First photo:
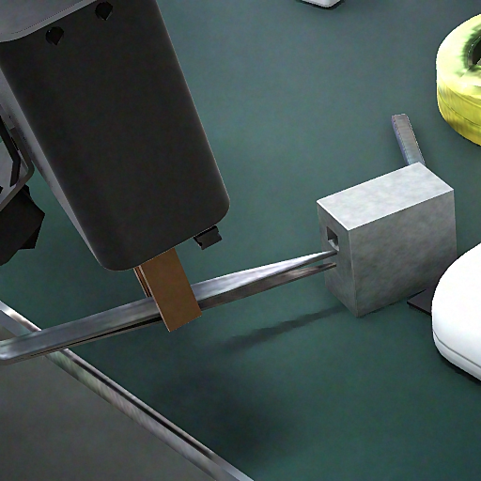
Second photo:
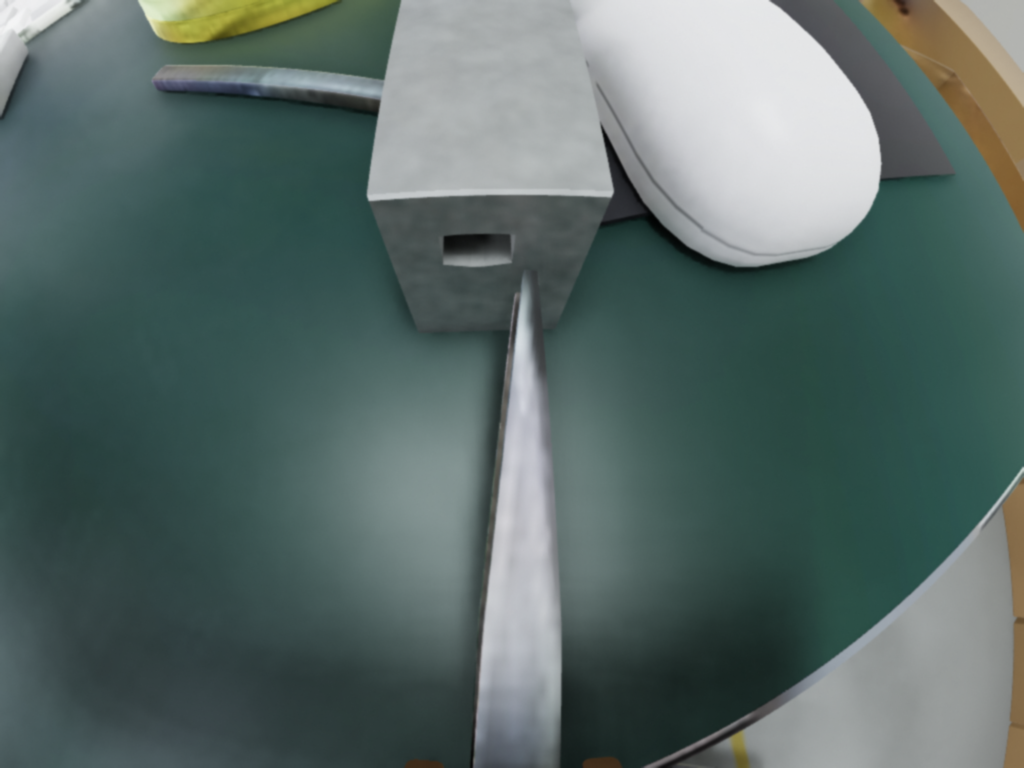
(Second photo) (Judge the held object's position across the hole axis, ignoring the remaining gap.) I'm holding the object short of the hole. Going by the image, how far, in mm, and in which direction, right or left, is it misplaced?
6 mm, right

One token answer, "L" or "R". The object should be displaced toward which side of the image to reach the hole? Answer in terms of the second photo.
L

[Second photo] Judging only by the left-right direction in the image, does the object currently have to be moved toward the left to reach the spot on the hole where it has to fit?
Yes

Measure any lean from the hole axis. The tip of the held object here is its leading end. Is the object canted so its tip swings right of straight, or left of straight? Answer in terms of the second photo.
Right

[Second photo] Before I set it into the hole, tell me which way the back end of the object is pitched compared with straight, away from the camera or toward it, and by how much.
Toward the camera by 3°

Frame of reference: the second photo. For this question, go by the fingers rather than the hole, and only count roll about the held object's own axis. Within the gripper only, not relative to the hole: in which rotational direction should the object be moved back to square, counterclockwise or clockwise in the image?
Counterclockwise

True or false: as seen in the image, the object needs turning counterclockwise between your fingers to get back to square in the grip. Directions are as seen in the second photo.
True

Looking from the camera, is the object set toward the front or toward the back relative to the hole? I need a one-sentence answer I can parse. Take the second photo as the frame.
It is set toward the back.

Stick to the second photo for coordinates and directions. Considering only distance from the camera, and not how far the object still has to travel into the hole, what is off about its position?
It is too far from the camera

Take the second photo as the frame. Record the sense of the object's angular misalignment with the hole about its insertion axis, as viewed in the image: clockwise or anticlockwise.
clockwise

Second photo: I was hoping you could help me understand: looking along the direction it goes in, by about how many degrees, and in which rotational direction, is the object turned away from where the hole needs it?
6° clockwise

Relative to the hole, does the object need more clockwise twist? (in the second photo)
No.
